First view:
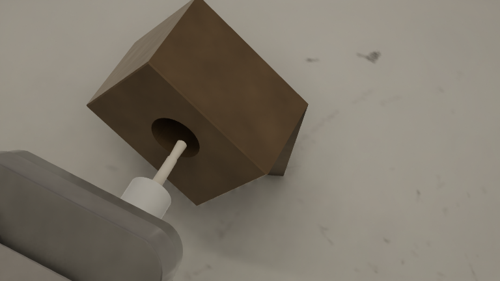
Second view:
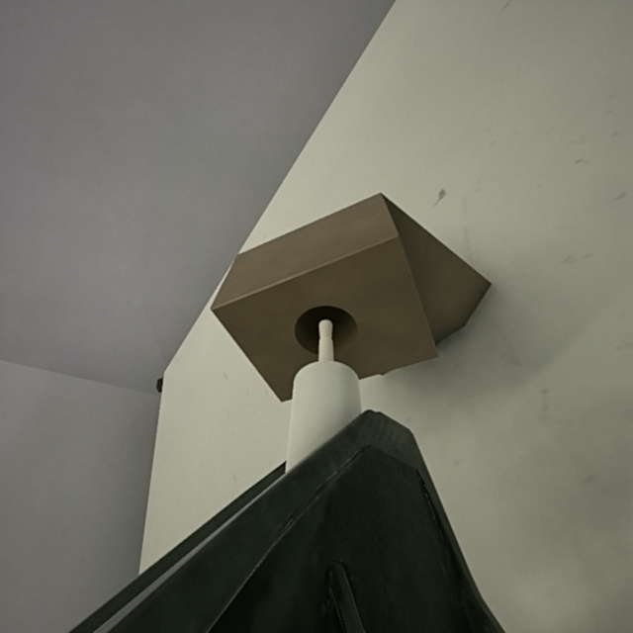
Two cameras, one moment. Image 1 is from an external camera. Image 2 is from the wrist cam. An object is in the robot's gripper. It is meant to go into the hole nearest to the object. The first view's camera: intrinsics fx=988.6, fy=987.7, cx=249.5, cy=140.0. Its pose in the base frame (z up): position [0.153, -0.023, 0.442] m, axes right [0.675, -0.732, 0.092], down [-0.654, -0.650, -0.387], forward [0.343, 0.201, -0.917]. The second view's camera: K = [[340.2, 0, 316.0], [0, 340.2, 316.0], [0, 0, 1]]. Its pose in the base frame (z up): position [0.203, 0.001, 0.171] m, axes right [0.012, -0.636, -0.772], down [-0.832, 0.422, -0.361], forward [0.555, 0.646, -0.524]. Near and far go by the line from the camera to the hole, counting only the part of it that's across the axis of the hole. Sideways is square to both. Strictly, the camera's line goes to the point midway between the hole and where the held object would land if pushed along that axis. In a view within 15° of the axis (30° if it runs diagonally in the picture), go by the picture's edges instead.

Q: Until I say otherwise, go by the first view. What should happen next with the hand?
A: Move the object 3.1 mm to the left and 3.9 mm away from the viewer. Then slide it straight in.
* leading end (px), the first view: (183, 141)
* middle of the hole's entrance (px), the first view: (175, 137)
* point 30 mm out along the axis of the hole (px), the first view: (134, 197)
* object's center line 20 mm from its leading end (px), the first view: (157, 182)
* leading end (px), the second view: (325, 323)
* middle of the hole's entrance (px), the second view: (326, 331)
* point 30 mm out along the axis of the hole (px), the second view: (324, 409)
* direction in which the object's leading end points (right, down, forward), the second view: [0.01, -0.57, 0.82]
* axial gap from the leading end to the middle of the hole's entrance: 2.2 mm
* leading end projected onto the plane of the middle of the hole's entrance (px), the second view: (325, 318)
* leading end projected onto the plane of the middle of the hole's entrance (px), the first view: (186, 137)
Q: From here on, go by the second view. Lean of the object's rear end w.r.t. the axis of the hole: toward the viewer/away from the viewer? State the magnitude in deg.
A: 0 deg
